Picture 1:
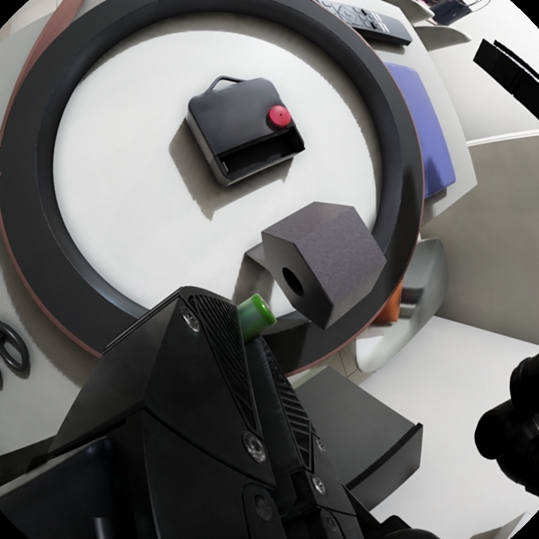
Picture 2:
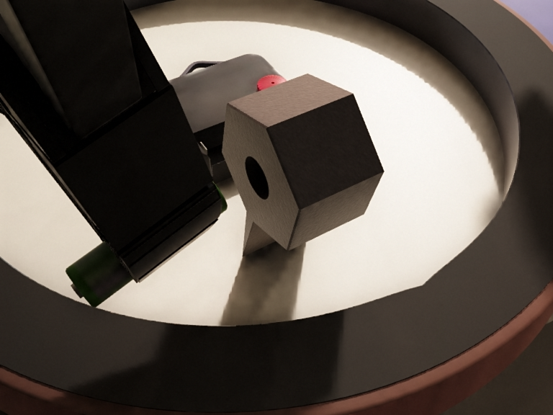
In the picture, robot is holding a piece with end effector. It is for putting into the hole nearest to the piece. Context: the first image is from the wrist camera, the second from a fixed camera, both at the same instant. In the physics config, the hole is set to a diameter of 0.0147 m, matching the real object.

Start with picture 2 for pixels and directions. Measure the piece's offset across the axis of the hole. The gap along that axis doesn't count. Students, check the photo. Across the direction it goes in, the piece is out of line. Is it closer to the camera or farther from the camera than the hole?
Closer

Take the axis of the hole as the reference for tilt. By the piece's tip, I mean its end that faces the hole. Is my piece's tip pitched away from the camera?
No.

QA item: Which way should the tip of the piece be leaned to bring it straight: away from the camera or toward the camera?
The tip should be leaned 6.1° away from the camera.

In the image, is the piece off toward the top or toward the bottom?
Top

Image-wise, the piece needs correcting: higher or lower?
Lower

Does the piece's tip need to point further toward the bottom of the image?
Yes

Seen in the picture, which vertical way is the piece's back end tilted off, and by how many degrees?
Down, 13.1°

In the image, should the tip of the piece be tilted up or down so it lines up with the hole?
down
